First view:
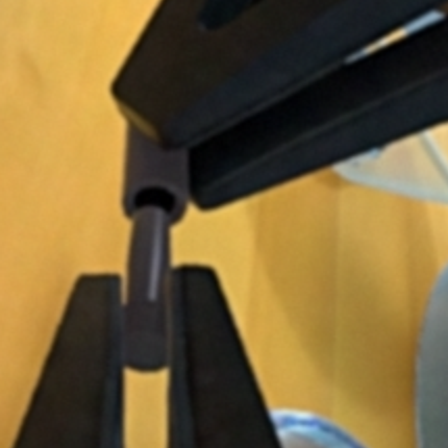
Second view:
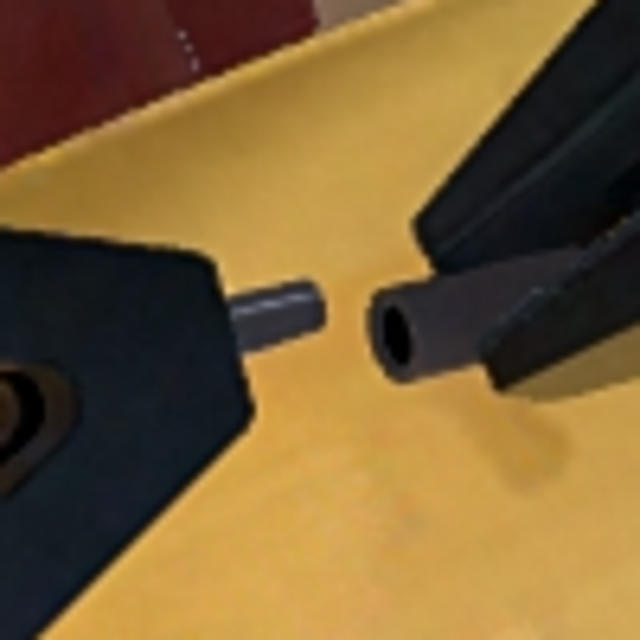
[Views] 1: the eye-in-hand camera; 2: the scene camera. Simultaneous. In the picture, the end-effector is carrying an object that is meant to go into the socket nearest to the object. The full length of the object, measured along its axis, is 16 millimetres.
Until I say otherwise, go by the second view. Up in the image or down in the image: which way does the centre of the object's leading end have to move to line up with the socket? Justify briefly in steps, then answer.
Leading end at (313, 304), socket at (393, 337)
Gap along the axis ≈ 6.5 mm
Pushed straight in, it lands at (382, 289)
Its miss has a component of 49.8 px up in the image
Scale that way ≈ 11.95 px/mm
Offset = 49.8 / 11.95 = 4.2 mm
=> Down
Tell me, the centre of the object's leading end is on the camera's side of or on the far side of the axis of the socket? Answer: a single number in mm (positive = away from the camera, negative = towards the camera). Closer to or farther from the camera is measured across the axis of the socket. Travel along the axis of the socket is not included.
0.0
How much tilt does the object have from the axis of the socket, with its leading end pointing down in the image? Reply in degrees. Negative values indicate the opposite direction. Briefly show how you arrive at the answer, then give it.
Leading end at (313, 304)
10 mm back along its center line: (204, 335)
If it were straight, that would be at (203, 330)
The difference has a component of 6.0 px down in the image
At about 12.53 px/mm, that's 6.0 / 12.53 = 0.5 mm
Its tail end leans asin(0.5 / 10) = 3° that way, so its leading end points up in the image
=> -3
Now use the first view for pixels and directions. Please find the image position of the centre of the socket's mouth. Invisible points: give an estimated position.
(154, 205)
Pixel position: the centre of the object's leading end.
(151, 220)
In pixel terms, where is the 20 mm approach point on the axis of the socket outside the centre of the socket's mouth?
(148, 353)
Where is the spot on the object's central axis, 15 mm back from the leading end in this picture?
(145, 343)
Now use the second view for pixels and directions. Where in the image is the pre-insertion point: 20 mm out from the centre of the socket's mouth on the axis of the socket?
(175, 390)
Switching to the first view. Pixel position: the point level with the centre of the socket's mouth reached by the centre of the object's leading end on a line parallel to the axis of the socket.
(153, 179)
